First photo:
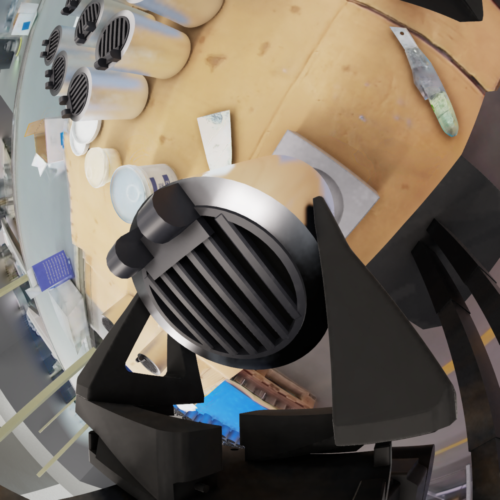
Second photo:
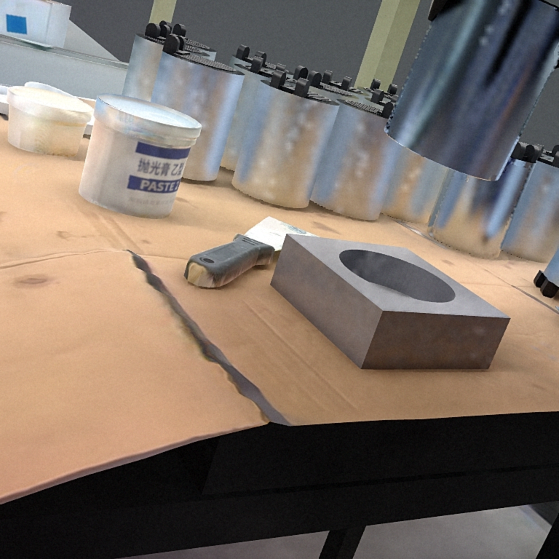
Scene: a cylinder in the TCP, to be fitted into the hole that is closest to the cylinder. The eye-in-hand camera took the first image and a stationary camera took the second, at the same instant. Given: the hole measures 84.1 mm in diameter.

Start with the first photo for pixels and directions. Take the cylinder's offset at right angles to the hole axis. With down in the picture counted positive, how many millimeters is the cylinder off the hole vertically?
-14.4 mm
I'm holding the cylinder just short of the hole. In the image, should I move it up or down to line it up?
down
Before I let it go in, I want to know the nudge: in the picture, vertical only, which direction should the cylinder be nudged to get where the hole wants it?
Down
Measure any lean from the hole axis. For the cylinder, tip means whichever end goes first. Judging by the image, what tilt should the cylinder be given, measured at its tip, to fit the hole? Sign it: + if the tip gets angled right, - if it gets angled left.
5°
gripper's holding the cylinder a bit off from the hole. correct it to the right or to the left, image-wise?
to the right
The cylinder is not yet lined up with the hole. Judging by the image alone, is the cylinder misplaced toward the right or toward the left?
Toward the left
